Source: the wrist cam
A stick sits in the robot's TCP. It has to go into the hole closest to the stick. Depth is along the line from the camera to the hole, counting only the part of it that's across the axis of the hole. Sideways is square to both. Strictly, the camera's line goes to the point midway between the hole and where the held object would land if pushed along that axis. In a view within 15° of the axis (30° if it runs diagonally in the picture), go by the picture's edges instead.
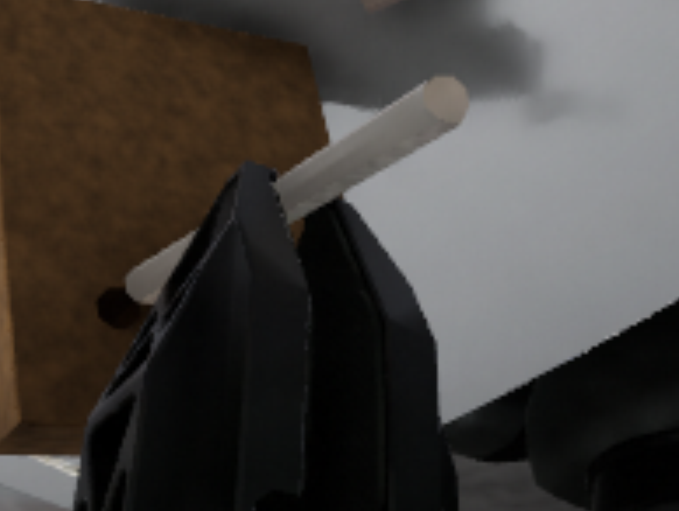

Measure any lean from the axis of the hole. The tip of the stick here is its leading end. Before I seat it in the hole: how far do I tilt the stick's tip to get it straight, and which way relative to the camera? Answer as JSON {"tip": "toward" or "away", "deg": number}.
{"tip": "toward", "deg": 8.3}

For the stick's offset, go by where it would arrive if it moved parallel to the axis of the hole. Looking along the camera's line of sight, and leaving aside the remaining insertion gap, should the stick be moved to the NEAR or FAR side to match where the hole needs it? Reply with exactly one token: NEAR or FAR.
NEAR

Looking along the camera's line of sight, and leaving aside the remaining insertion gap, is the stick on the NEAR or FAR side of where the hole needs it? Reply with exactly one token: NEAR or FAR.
FAR
